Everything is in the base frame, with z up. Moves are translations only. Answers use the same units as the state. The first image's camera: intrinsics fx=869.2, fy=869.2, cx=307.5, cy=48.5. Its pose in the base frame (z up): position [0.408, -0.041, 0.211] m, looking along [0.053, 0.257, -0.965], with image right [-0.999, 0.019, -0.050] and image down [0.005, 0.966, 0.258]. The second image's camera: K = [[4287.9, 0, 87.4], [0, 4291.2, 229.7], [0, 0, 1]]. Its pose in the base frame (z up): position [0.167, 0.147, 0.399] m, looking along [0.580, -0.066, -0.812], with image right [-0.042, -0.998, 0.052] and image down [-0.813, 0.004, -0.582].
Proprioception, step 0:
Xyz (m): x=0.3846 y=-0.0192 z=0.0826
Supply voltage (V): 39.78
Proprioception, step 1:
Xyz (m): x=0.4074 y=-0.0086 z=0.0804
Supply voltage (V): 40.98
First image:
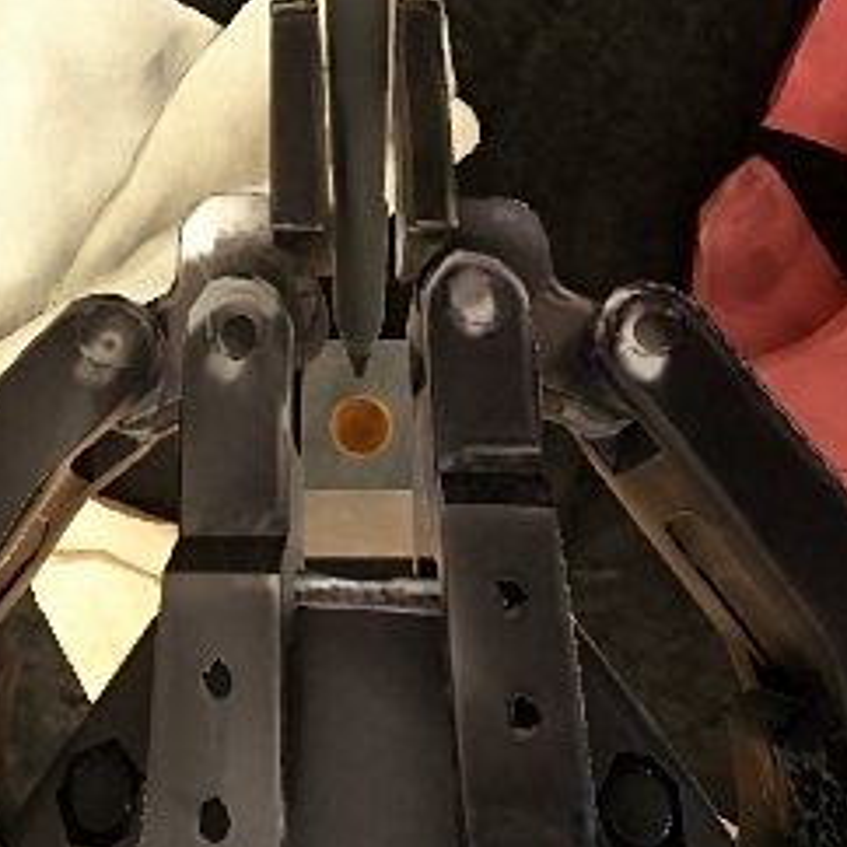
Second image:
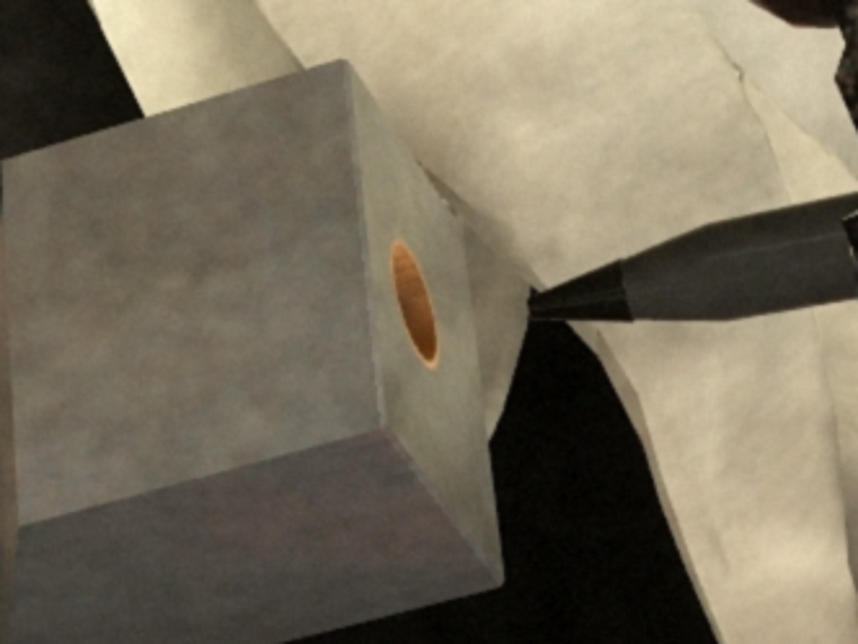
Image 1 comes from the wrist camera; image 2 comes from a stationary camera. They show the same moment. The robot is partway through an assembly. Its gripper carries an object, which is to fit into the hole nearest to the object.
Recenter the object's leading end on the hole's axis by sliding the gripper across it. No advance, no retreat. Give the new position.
x=0.4070 y=-0.0055 z=0.0864

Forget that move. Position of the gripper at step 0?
x=0.3846 y=-0.0192 z=0.0826

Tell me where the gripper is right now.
x=0.4074 y=-0.0086 z=0.0804
